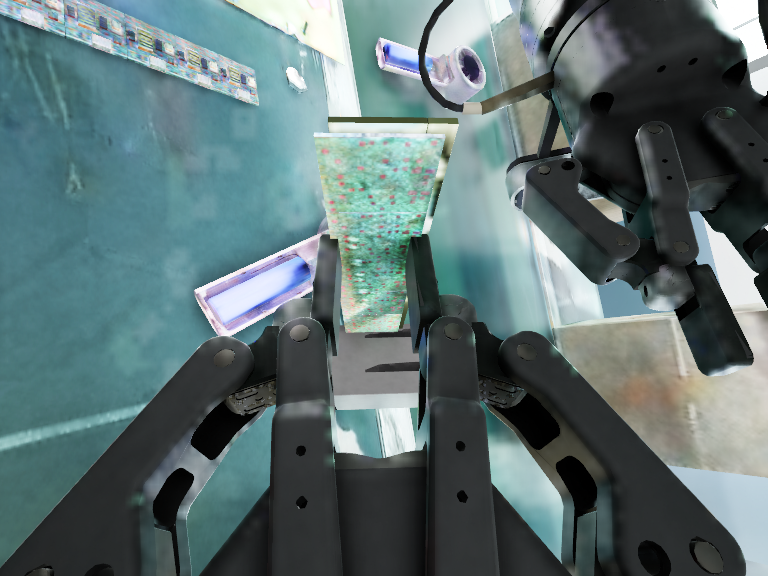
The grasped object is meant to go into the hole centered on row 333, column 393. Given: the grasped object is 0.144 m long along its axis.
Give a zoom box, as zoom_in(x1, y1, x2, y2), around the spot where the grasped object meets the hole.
zoom_in(280, 220, 440, 380)
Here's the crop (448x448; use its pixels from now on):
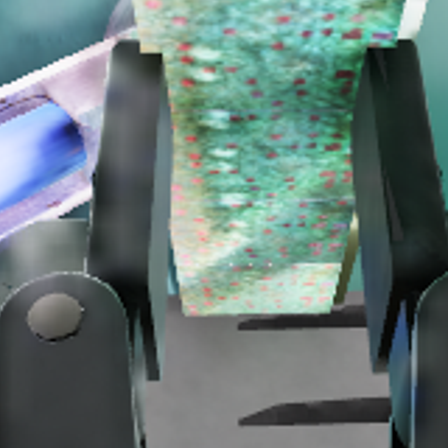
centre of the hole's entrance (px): [319, 316]
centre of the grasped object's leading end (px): [264, 304]
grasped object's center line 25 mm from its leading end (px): [266, 261]
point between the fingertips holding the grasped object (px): [262, 86]
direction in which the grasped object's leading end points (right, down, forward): [-0.04, 0.43, 0.90]
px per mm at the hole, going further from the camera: 4.5
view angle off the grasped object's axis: 19°
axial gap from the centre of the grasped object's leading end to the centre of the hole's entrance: 0.5 mm
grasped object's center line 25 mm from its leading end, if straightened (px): [266, 259]
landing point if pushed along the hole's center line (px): [264, 305]

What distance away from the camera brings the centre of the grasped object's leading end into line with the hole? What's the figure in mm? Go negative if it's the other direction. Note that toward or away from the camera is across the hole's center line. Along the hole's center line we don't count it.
-0.8

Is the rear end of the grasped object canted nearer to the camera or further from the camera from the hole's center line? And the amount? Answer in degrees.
1° nearer

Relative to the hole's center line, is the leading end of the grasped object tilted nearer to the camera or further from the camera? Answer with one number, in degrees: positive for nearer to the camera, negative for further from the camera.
-1
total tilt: 1°
